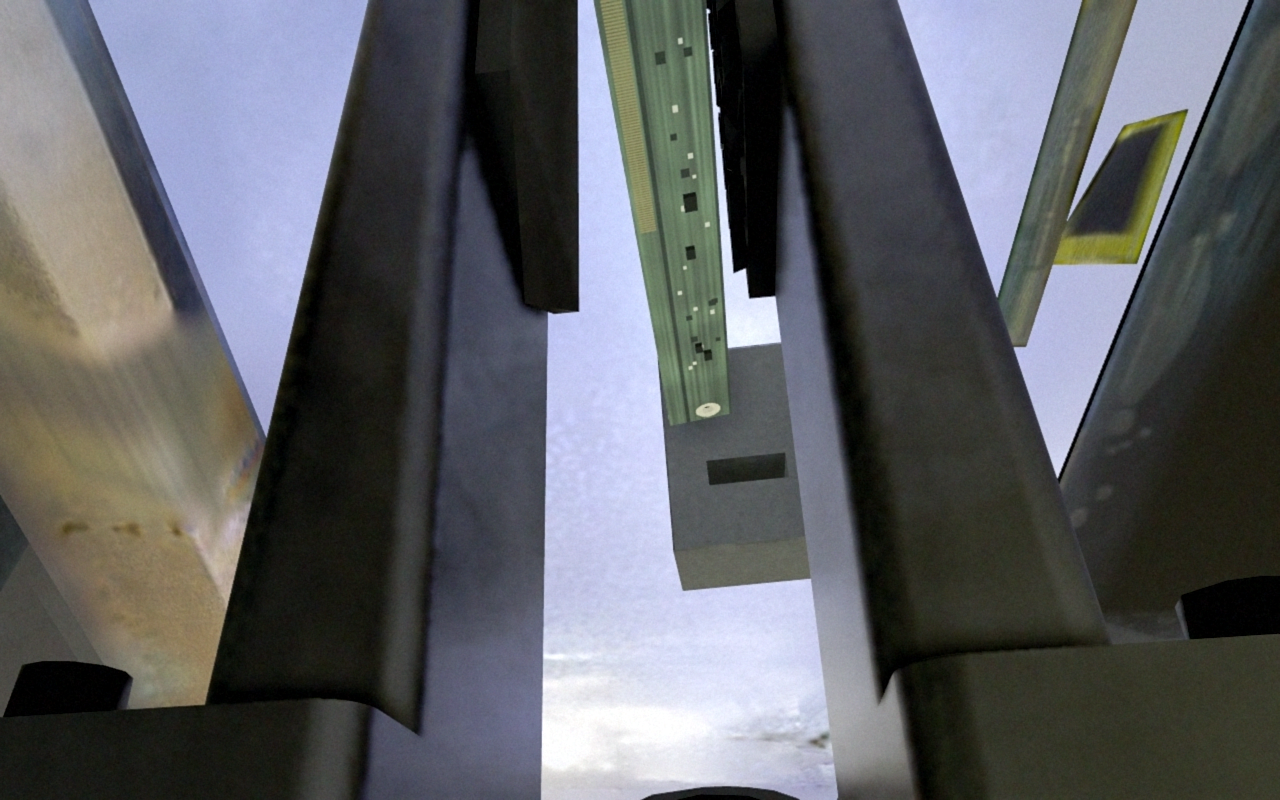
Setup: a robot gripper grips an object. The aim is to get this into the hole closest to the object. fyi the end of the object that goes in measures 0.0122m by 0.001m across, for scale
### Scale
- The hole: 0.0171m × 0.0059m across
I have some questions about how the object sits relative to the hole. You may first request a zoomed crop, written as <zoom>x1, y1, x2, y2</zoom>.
<zoom>570, 270, 850, 550</zoom>
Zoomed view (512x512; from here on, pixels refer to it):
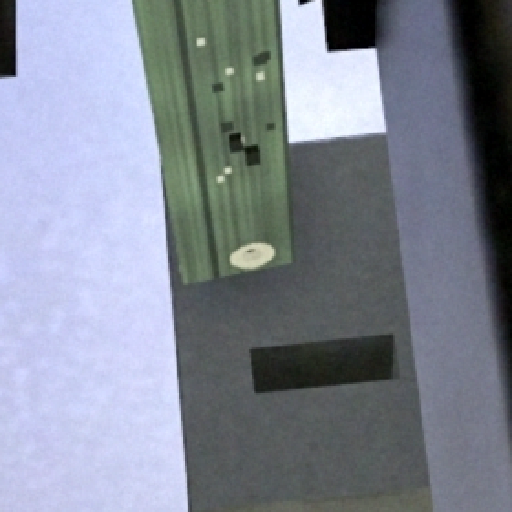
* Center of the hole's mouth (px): x=323, y=363
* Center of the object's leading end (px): x=238, y=269
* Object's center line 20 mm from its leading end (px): x=226, y=170
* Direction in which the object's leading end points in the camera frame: [0.11, 0.49, 0.86]
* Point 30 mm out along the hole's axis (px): x=317, y=236
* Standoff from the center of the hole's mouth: 23.6 mm
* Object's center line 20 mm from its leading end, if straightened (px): x=225, y=170
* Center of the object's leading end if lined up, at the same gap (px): x=318, y=266
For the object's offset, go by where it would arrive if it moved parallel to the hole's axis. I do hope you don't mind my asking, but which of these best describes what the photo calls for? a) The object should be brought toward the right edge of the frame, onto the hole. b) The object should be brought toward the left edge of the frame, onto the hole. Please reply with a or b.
a
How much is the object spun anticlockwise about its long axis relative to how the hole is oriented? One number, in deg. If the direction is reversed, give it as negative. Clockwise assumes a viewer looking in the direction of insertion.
6
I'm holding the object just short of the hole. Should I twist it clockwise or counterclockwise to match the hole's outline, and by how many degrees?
Clockwise, 6 degrees.
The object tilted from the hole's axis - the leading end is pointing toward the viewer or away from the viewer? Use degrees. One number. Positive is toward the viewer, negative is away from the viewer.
0
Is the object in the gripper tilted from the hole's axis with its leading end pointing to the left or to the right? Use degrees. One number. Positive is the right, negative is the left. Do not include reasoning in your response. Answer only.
0
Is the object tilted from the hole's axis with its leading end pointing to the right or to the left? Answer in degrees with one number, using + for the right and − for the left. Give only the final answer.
0
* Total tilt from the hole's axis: 0 degrees
